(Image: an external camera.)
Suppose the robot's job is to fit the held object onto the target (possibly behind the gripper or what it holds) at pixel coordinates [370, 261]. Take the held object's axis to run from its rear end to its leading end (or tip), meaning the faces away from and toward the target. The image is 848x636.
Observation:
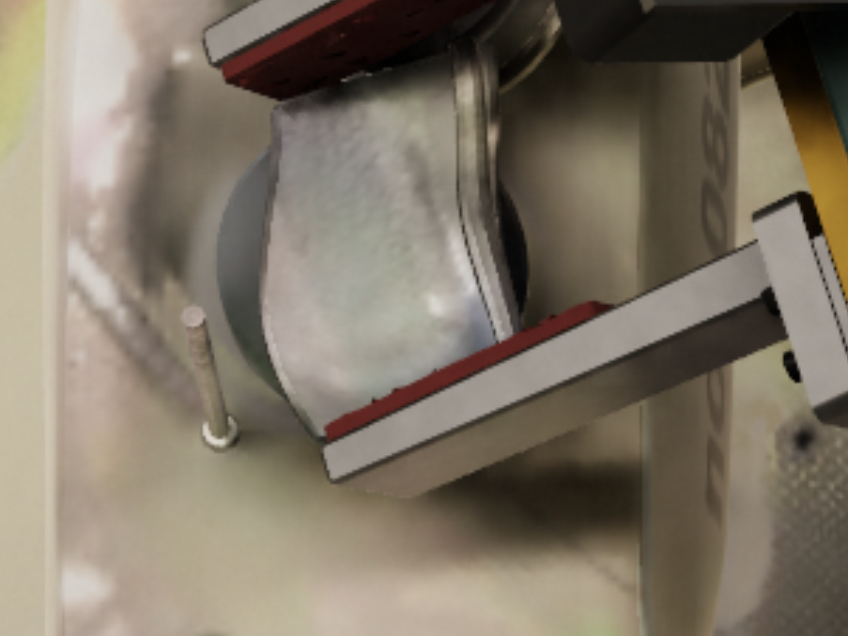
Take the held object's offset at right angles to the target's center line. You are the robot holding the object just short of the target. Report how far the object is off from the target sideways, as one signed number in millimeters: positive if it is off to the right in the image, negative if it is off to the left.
+2 mm
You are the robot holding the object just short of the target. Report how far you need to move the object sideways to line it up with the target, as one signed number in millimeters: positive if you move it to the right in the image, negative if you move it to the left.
-2 mm
